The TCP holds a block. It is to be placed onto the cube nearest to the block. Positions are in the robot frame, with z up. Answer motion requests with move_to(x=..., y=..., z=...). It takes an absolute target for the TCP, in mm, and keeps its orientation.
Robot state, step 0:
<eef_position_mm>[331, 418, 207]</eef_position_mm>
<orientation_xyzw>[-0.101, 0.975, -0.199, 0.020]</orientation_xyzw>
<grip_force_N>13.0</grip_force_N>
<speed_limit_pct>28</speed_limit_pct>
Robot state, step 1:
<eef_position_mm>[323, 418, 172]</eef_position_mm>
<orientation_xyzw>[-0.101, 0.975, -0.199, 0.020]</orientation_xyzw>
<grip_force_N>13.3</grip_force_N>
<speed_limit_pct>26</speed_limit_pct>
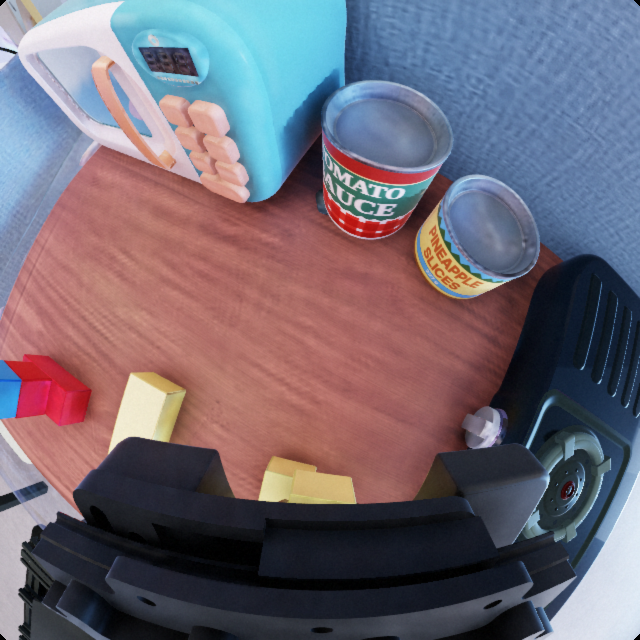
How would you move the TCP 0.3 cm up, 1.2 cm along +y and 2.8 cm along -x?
move_to(x=295, y=430, z=175)
